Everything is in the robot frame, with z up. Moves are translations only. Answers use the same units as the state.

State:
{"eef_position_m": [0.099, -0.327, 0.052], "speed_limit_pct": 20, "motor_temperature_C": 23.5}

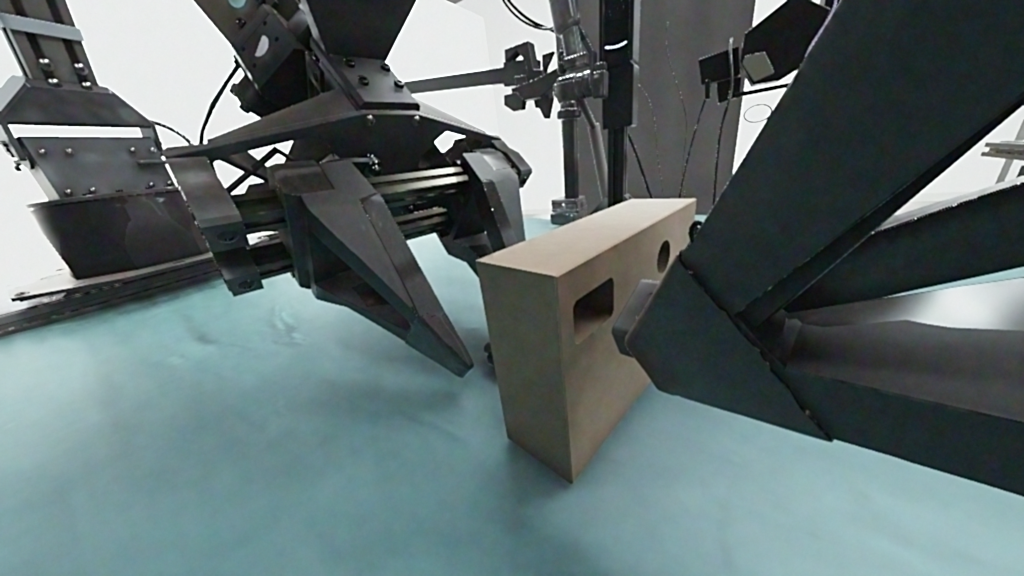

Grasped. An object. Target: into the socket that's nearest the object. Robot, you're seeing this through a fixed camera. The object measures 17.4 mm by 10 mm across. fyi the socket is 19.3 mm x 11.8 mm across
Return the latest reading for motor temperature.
23.5 C

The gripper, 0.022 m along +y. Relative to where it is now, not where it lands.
[0.000, 0.022, 0.000]
